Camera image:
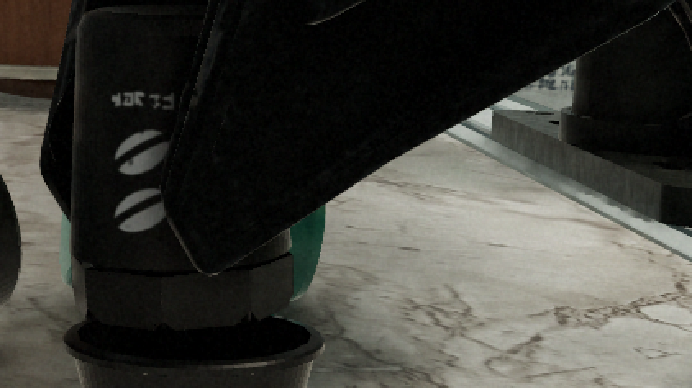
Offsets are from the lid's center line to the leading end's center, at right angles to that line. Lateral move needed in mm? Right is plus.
1.8 mm
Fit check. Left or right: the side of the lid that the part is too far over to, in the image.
Left
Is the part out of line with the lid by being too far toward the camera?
No
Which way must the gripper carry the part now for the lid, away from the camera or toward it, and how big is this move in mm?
Toward the camera, 2.2 mm.
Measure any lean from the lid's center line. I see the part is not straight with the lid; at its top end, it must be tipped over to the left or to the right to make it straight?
It must be tipped to the right.
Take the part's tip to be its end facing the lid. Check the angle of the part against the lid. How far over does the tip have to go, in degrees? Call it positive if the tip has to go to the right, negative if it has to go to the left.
-2.5°
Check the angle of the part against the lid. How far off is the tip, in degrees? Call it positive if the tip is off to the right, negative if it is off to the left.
+2.5°
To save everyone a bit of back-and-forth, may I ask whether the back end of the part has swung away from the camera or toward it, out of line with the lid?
Toward
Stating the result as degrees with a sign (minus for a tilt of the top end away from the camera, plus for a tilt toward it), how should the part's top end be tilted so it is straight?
-1.8°
